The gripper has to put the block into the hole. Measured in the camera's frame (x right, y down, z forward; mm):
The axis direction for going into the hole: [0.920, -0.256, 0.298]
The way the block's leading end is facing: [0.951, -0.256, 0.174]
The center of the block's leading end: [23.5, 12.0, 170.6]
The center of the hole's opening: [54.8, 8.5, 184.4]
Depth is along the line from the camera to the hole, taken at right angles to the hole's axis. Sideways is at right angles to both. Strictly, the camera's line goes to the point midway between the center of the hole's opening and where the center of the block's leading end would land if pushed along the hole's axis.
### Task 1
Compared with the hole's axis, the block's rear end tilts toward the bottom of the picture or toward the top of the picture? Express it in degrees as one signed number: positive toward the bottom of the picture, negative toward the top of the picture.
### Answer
-1.4
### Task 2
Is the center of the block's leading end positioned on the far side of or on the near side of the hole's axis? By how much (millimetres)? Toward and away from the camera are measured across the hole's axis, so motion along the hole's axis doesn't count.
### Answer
4.5 mm to the near side
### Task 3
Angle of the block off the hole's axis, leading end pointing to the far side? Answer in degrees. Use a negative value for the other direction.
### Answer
-7.2
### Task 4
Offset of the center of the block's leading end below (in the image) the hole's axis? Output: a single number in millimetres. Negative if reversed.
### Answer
-4.5
